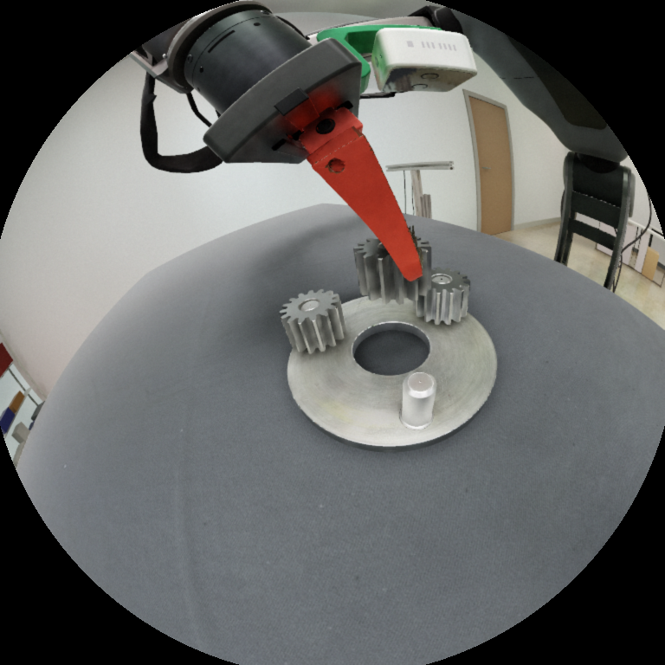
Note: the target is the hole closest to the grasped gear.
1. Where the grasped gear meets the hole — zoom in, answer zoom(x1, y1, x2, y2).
zoom(290, 180, 490, 380)
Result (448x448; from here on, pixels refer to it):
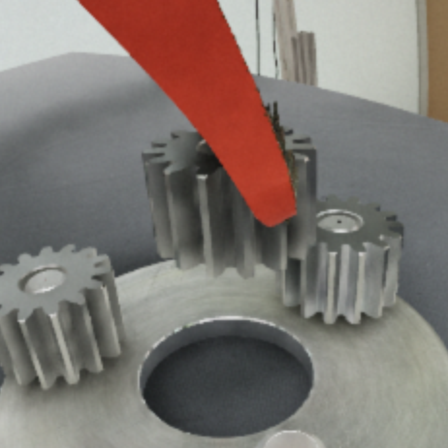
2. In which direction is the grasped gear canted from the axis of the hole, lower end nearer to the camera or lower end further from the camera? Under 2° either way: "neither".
neither
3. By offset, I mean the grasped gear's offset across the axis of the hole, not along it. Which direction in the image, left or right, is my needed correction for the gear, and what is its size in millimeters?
Left, 5 mm
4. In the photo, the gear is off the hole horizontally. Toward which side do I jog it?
The left side
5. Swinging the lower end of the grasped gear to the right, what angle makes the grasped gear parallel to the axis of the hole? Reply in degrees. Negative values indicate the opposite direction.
1
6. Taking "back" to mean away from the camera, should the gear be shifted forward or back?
forward
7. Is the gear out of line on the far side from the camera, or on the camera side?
On the far side from the camera, 11 mm.
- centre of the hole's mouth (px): (226, 369)
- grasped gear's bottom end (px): (235, 236)
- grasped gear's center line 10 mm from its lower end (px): (232, 201)
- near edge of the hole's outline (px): (227, 437)
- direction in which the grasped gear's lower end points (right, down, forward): [0.19, 0.78, 0.60]
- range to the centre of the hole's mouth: 15.4 cm
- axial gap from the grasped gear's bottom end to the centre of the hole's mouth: 37 mm
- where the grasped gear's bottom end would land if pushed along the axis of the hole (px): (241, 345)
